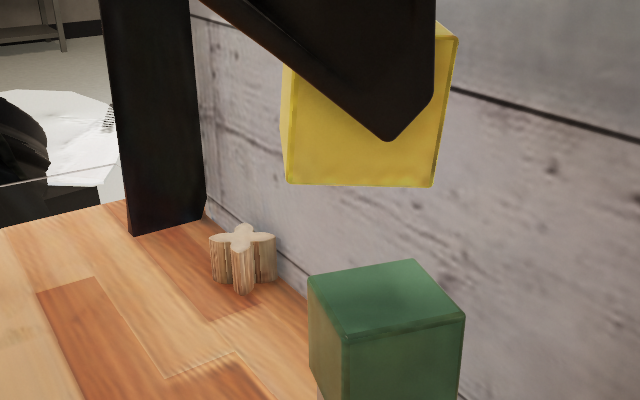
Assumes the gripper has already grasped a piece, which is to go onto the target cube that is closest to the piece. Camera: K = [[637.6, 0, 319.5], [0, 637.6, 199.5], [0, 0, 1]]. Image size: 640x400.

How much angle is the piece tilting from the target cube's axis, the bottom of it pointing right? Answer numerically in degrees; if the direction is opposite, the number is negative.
-5.6
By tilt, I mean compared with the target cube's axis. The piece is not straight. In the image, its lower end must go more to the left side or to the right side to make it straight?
right
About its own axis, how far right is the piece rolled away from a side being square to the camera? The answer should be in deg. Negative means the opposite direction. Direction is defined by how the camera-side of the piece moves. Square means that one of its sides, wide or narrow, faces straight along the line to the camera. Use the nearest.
10.6
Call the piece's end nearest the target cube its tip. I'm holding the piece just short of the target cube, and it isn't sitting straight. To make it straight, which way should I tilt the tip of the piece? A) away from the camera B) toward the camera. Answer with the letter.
B
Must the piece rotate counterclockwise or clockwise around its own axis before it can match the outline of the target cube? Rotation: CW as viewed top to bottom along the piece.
Counterclockwise
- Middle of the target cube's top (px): (382, 292)
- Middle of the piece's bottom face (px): (350, 157)
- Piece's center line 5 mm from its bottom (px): (352, 135)
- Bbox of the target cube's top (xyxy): [305, 254, 469, 340]
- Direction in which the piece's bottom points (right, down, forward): [-0.08, 0.89, 0.45]
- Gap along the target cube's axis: 34.1 mm
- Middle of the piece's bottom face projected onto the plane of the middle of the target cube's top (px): (350, 294)
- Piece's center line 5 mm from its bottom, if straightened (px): (350, 135)
